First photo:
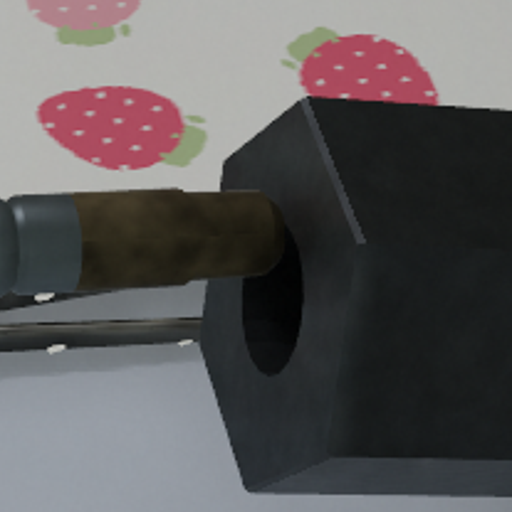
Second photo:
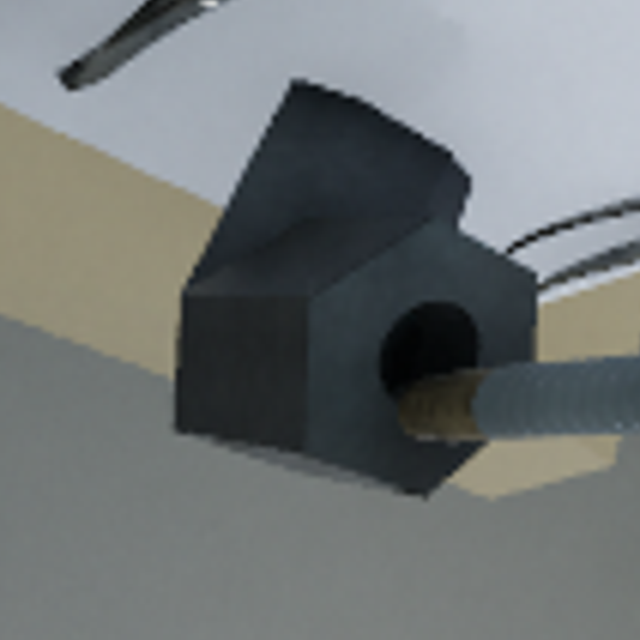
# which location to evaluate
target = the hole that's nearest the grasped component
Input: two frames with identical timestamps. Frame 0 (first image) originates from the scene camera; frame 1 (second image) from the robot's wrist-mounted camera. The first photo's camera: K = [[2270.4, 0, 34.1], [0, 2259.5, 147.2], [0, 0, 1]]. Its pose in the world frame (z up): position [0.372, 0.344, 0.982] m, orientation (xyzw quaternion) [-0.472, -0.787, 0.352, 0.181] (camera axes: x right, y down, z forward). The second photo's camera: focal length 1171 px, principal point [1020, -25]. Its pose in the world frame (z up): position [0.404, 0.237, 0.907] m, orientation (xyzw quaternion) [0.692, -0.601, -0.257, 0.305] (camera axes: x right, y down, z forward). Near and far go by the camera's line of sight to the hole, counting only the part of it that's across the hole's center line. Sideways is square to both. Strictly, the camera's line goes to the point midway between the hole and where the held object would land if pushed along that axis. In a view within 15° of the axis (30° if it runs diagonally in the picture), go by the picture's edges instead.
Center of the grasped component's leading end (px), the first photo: [274, 232]
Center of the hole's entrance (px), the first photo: [271, 297]
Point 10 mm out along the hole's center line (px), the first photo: [161, 293]
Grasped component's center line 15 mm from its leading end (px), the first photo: [102, 240]
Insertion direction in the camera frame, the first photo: [0.96, 0.06, 0.29]
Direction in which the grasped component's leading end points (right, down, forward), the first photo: [0.96, -0.04, 0.26]
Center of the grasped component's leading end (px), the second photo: [421, 408]
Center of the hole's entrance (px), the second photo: [431, 354]
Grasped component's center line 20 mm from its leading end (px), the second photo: [515, 401]
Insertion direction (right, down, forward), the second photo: [-0.82, 0.14, 0.55]
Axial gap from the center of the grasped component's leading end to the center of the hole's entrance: 1.4 mm
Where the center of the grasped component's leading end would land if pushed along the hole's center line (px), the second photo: [415, 407]
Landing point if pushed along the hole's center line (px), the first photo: [289, 232]
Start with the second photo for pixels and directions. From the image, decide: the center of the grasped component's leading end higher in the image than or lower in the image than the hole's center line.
Lower
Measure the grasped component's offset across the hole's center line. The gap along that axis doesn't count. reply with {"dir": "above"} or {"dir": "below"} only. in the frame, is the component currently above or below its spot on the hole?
{"dir": "below"}
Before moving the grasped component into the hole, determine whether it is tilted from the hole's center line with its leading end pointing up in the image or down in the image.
Down
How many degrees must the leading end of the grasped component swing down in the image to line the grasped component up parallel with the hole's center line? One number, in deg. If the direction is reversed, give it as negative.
-6
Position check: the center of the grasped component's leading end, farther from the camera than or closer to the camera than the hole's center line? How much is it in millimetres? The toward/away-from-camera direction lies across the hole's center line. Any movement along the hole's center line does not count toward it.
0.2 mm closer
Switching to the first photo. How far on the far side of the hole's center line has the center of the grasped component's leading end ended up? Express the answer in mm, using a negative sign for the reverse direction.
-3.3
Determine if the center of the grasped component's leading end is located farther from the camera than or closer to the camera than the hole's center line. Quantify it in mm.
3.3 mm closer
